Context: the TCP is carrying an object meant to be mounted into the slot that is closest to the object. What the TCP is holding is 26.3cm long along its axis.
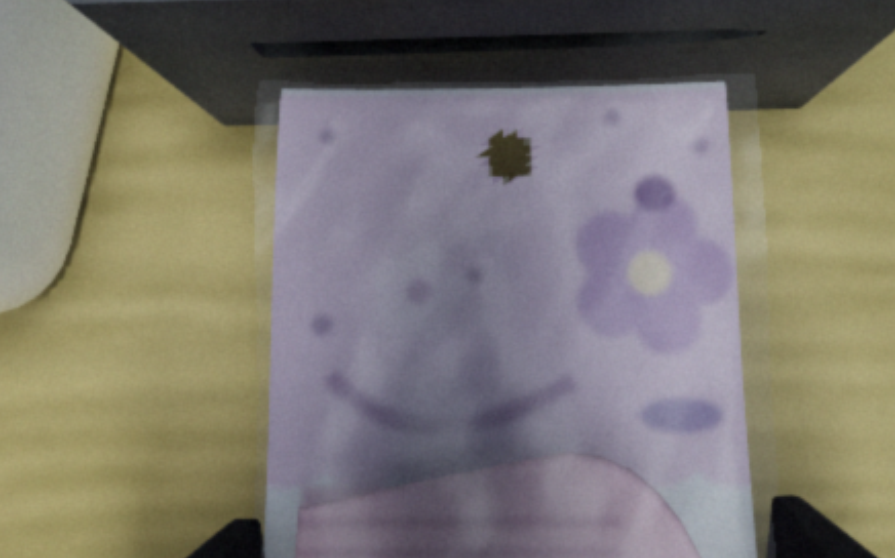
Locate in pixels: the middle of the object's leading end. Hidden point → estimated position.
(507, 76)
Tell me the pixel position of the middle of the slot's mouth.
(509, 43)
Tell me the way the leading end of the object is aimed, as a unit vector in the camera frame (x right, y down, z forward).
[-0.03, -0.97, 0.22]
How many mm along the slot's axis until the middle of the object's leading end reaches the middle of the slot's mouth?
3.6 mm
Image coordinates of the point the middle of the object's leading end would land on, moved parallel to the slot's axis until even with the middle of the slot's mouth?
(506, 50)
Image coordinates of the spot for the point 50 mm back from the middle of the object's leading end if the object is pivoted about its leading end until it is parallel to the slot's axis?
(520, 486)
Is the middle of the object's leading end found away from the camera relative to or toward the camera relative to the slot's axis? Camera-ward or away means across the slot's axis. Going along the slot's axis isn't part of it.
away
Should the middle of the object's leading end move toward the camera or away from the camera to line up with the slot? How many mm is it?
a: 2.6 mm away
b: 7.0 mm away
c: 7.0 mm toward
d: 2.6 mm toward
d
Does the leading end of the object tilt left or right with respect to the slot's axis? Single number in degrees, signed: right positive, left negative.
0
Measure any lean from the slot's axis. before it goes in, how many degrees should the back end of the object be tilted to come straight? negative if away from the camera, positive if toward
+2°
